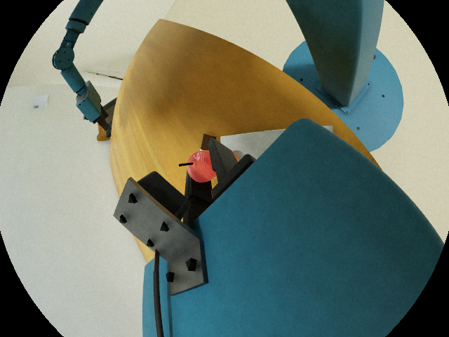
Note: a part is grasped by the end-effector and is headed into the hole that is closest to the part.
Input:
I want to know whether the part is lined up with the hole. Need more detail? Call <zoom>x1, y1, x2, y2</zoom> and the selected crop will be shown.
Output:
<zoom>150, 100, 290, 240</zoom>
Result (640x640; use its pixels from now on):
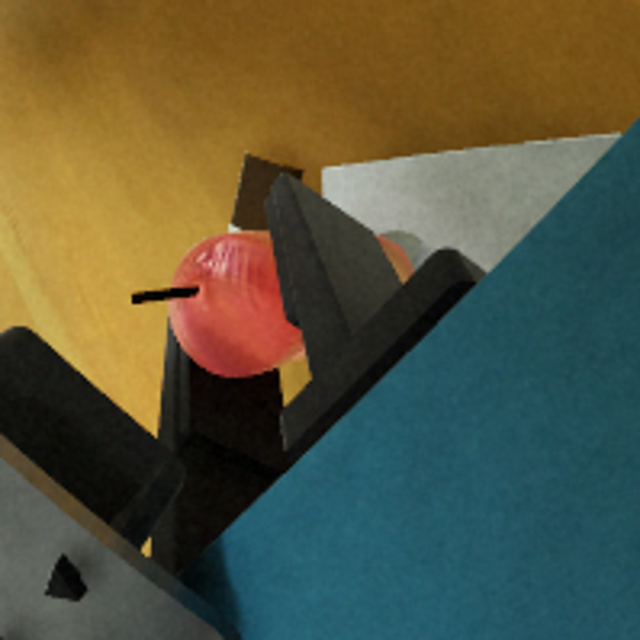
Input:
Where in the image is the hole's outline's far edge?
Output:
[355, 285]
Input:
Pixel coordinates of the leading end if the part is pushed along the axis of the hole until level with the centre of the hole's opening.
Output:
[377, 282]
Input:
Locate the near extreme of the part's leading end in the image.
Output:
[416, 278]
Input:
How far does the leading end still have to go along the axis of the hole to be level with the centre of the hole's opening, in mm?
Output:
3.4 mm
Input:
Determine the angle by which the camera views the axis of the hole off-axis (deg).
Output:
34 deg
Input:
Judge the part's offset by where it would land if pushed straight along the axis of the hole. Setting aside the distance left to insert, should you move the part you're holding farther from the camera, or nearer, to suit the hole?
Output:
Nearer
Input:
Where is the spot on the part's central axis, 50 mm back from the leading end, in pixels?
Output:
[280, 297]
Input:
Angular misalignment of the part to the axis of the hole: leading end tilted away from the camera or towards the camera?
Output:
Away
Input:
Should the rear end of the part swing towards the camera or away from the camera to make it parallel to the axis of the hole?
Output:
Away
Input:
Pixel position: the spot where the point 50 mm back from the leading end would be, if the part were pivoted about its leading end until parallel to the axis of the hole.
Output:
[228, 297]
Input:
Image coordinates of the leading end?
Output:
[369, 283]
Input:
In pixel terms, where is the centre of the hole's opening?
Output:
[396, 281]
